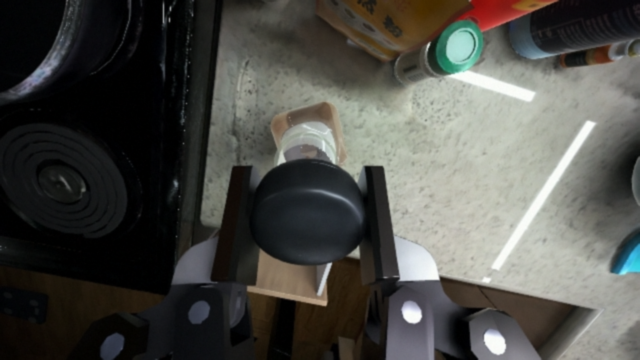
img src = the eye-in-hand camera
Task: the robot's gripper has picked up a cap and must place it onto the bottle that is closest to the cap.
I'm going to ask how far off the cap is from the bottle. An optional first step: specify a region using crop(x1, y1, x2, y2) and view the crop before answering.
crop(220, 100, 400, 280)
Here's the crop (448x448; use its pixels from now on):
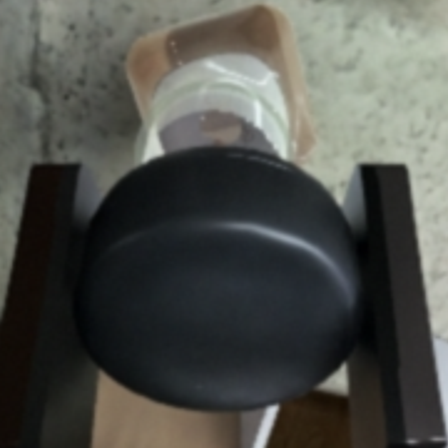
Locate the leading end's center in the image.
(221, 253)
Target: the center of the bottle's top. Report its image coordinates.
(212, 182)
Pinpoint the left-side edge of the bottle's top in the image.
(139, 174)
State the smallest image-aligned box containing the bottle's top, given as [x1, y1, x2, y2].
[140, 111, 285, 247]
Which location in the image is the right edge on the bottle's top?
(284, 190)
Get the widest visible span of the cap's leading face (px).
260 px
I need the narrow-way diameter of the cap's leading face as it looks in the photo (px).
192 px
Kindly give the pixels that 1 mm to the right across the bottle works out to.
4.7
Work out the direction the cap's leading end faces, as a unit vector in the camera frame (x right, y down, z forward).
[-0.01, -0.60, 0.80]
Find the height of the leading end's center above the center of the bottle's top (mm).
35.0 mm
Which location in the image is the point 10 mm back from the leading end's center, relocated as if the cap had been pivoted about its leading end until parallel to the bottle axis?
(219, 284)
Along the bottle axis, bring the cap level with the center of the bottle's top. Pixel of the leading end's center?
(226, 183)
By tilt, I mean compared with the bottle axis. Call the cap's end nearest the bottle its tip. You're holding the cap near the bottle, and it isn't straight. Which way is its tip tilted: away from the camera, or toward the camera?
toward
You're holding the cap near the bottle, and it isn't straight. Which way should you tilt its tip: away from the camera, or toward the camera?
away
